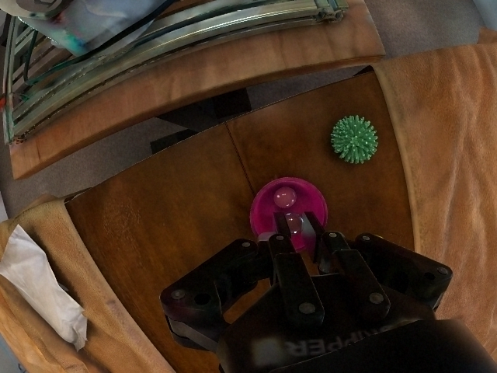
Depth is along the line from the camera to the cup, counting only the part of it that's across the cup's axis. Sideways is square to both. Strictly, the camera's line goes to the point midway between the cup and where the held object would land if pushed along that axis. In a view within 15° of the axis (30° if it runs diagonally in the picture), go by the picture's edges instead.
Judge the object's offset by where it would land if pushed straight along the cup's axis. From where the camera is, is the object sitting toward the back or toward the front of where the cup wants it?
back

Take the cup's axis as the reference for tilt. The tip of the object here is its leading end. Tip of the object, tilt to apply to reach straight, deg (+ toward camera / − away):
-12°

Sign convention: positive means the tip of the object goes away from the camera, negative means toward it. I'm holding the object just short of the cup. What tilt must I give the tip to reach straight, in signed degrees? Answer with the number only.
12

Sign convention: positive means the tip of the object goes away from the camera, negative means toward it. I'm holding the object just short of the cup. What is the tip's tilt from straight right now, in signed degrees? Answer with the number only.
-12
